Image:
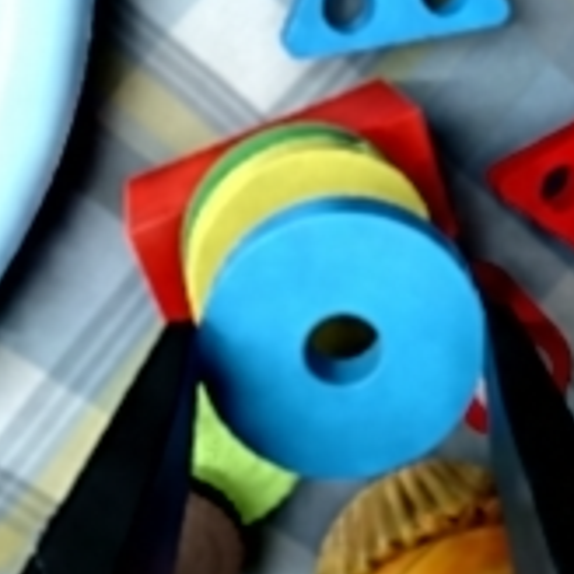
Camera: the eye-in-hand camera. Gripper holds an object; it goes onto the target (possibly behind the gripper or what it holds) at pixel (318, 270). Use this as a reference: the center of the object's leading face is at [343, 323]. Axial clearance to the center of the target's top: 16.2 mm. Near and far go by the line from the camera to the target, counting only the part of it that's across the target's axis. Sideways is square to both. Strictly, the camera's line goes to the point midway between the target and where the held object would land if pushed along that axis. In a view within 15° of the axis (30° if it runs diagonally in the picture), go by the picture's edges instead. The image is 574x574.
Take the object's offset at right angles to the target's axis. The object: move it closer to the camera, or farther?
Closer
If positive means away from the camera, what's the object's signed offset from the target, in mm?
+2 mm
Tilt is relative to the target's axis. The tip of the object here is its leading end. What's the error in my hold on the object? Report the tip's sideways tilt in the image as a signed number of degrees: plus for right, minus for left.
13°
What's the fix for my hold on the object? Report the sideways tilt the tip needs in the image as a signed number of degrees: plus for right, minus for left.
-13°
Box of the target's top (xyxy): [192, 151, 436, 388]
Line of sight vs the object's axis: 29°
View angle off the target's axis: 28°
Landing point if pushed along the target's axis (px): [323, 279]
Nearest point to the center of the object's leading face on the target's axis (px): [338, 314]
